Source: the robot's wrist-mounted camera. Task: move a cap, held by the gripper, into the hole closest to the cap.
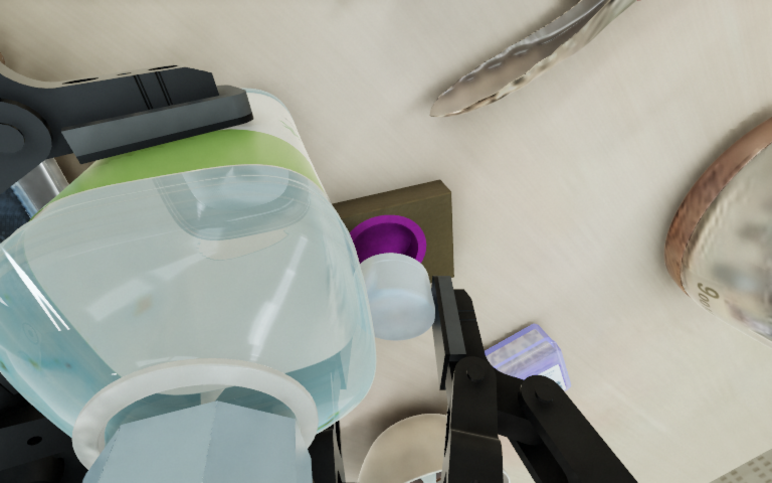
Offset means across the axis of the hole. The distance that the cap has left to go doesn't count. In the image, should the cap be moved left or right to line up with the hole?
Right
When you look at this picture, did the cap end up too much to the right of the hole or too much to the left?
left
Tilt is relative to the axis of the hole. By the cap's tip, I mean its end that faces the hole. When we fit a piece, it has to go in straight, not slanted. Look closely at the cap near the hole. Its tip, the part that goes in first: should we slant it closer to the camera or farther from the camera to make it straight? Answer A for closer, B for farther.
B
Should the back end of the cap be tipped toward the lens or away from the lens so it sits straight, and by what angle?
Toward the lens, 3°
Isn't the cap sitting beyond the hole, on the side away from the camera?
No
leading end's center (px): (390, 280)
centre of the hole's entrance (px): (384, 253)
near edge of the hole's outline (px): (373, 224)
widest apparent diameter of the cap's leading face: 76 px
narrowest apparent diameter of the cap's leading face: 52 px
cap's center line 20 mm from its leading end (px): (390, 318)
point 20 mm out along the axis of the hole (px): (393, 277)
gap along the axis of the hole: 29 mm
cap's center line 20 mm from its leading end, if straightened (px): (403, 313)
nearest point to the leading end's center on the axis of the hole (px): (398, 289)
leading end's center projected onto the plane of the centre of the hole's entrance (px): (377, 244)
